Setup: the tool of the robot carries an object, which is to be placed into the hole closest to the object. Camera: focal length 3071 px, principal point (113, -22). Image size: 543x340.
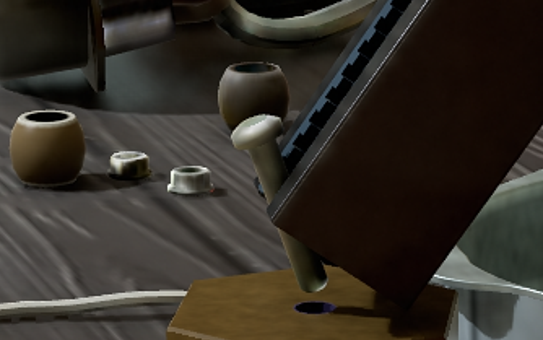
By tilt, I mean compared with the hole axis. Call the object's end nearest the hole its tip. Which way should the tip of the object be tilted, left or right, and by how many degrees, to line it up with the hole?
Left, 19.3 degrees
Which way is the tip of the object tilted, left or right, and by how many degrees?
Right, 19.3 degrees
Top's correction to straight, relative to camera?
3.3° away from the camera.
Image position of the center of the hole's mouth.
(314, 307)
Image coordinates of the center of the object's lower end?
(315, 288)
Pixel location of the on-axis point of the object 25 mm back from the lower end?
(255, 128)
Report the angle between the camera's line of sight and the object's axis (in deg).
71.0°
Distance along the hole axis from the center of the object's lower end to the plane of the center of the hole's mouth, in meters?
0.0030 m
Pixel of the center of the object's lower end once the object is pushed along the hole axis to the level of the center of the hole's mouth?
(315, 308)
